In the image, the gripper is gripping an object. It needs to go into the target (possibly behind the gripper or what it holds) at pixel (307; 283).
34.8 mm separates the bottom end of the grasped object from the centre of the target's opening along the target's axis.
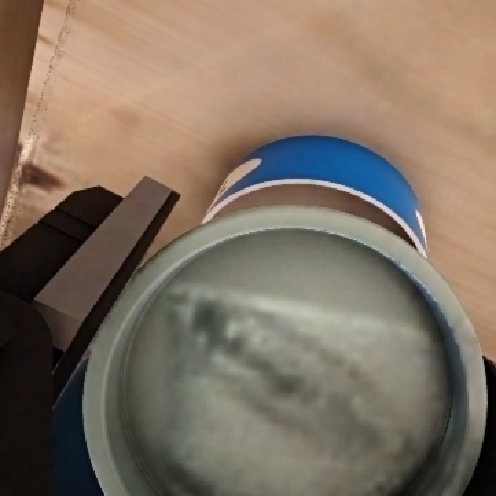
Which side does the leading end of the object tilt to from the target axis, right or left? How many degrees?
Left, 5.6°
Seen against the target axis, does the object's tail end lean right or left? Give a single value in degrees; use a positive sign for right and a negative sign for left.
5.6
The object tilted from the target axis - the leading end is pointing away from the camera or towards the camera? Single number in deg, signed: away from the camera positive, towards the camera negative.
24.9
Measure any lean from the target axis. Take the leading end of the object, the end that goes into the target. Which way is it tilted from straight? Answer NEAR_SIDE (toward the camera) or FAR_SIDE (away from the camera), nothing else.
FAR_SIDE
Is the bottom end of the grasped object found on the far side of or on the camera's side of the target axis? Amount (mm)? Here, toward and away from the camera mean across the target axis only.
Camera's side, 9.6 mm
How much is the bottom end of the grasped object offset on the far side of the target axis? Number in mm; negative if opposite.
-9.6
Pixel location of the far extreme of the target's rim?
(292, 361)
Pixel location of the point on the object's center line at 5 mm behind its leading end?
(288, 397)
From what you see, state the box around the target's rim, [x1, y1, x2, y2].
[193, 184, 425, 363]
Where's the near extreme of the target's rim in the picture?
(325, 185)
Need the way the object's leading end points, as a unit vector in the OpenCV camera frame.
[-0.05, -0.05, 1.00]
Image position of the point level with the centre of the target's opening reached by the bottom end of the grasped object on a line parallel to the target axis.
(312, 254)
